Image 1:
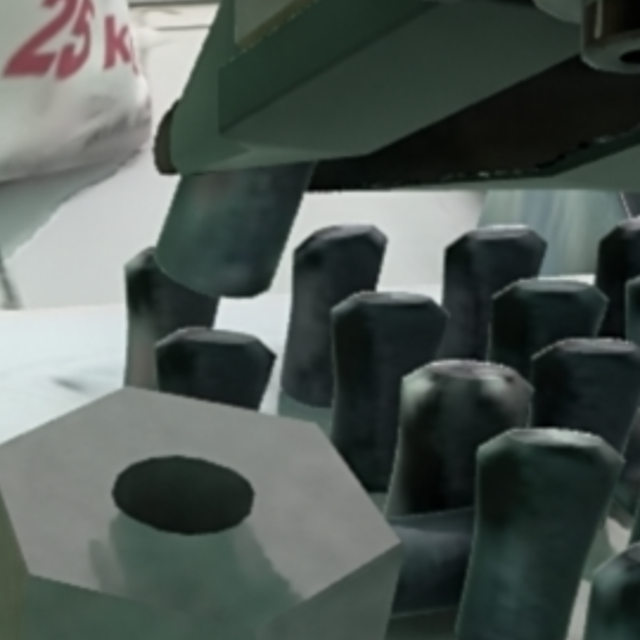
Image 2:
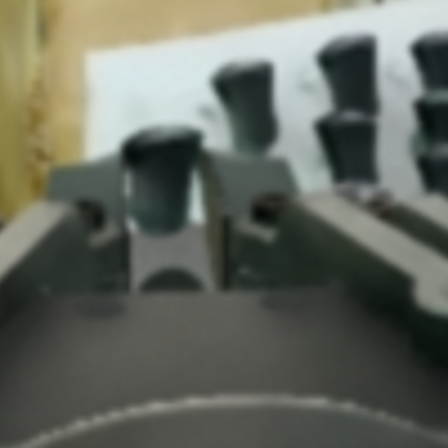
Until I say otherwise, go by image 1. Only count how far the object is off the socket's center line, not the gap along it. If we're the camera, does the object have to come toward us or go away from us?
toward us
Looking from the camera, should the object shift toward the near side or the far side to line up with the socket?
Near side
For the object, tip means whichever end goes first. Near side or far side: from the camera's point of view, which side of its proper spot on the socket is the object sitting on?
Far side
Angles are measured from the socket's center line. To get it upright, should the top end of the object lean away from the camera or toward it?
toward
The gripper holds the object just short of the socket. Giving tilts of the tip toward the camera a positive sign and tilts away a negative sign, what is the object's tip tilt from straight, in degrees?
+4.4°
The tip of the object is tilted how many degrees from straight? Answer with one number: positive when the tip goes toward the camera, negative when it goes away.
+4.4°
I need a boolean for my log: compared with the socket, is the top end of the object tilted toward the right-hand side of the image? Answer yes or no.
yes
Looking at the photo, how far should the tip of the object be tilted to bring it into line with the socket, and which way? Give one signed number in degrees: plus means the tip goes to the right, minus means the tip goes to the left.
11.7°
